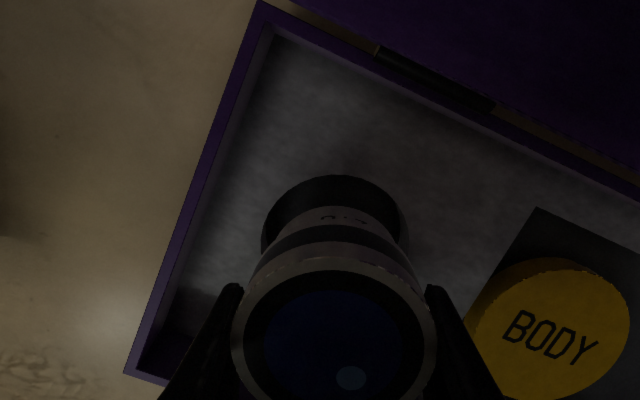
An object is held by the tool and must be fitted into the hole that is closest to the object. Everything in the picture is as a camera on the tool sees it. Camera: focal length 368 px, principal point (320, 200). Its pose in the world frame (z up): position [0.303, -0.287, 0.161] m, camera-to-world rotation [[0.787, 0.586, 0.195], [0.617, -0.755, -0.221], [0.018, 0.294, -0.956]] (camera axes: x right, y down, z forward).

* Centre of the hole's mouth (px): (335, 247)
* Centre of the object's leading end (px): (334, 266)
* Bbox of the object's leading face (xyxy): [270, 205, 399, 321]
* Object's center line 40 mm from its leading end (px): (332, 335)
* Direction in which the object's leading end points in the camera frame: [0.05, -0.30, 0.95]
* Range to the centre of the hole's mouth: 14.4 cm
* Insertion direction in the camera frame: [-0.02, -0.29, 0.96]
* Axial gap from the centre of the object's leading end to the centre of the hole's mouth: 5.1 mm
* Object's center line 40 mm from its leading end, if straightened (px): (342, 334)
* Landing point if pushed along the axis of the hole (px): (333, 260)

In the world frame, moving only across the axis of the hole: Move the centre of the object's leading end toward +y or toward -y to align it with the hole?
+y

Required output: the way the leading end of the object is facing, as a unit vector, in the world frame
[0.05, 0.05, -1.00]

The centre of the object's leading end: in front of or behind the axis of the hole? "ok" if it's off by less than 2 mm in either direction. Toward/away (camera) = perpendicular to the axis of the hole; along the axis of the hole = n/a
Behind

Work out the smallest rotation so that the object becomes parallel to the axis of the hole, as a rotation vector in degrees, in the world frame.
[-3, 3, 0]

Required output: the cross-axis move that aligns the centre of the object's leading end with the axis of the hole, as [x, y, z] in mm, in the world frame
[-3.2, 4.8, 0.0]

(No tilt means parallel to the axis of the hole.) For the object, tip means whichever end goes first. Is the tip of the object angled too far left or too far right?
Too far right
